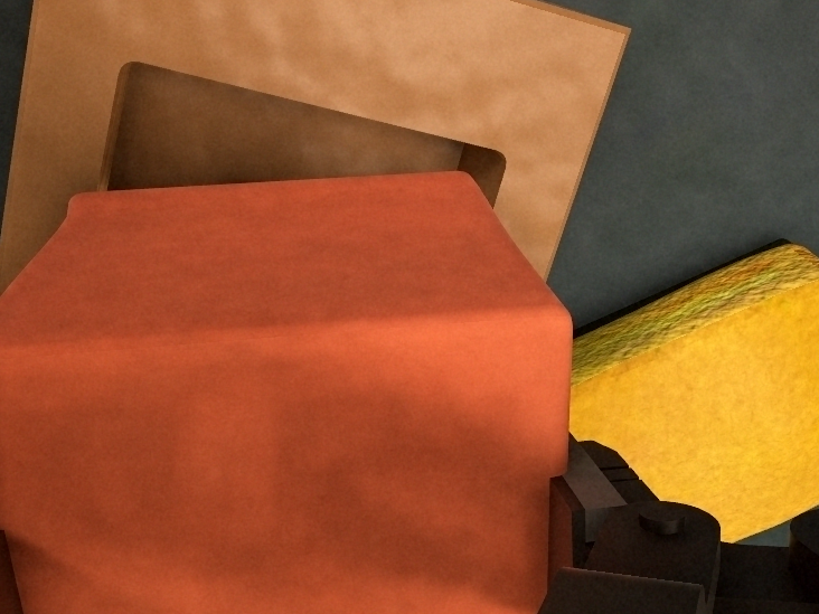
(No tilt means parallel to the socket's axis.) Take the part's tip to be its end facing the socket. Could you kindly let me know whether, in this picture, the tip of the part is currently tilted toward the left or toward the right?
The tip is tilted toward the right.
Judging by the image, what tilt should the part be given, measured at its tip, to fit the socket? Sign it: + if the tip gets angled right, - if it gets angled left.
-3°
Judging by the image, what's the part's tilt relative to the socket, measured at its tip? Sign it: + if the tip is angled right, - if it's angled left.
3°
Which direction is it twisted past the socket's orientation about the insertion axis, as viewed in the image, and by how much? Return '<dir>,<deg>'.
counterclockwise,17
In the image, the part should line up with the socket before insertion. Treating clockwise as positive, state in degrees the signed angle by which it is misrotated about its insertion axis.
-17°
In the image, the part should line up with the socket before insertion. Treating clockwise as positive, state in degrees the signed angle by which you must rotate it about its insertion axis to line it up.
+17°
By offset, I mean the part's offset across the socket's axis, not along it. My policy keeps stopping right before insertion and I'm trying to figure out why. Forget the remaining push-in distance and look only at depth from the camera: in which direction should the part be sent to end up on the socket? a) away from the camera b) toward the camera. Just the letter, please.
b
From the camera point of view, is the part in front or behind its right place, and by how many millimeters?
Behind, 9.5 mm
